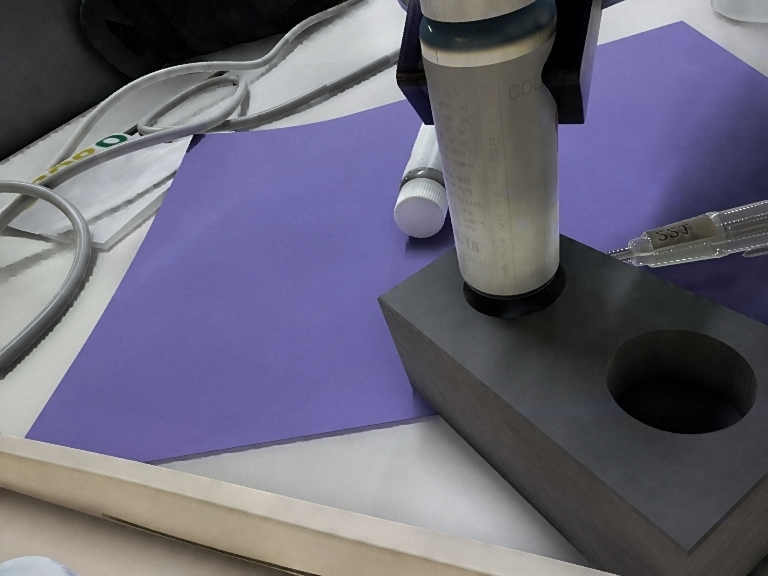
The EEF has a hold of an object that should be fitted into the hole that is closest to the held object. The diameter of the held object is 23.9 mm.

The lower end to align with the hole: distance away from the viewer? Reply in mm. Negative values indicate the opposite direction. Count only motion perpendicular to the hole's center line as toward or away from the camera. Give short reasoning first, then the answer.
Lower end at (509,268), hole at (513,282)
Gap along the axis ≈ 4.9 mm
Pushed straight in, it lands at (511,283)
Its miss has a component of 0.9 px toward the viewer
Scale that way ≈ 2.54 px/mm
Offset = 0.9 / 2.54 = 0.4 mm
Answer: 0.4
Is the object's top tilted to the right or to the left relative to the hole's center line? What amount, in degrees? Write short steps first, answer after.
Lower end at (509,268)
50 mm back along its center line: (490,76)
If it were straight, that would be at (472,71)
The difference has a component of 17.4 px to the right
At about 5.41 px/mm, that's 17.4 / 5.41 = 3.2 mm
Its top leans asin(3.2 / 50) = 4° that way, so its lower end points to the left
Answer: 4° right
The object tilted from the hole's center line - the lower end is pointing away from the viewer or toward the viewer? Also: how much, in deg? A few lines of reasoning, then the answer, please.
If it were straight, the object would be seen about 51° from end-on
It's seen about 46° from end-on
Its top leans 51 - 46 = 5° toward the viewer, so its lower end points away from the viewer
Answer: 5° away
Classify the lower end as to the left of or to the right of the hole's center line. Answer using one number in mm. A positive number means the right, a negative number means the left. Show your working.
Lower end at (509,268), hole at (513,282)
Gap along the axis ≈ 4.9 mm
Pushed straight in, it lands at (511,283)
Its miss has a component of 1.6 px to the left
Scale that way ≈ 4.04 px/mm
Offset = 1.6 / 4.04 = 0.4 mm
Answer: -0.4
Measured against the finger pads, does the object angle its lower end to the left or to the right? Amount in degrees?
1° right
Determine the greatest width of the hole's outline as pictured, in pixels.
104
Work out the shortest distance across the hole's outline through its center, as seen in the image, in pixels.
65
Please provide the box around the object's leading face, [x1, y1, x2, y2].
[462, 237, 558, 303]
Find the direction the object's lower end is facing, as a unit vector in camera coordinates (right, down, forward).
[0.22, 0.70, 0.68]
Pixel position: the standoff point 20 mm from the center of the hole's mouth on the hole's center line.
(501,217)
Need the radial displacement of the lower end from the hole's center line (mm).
0.5
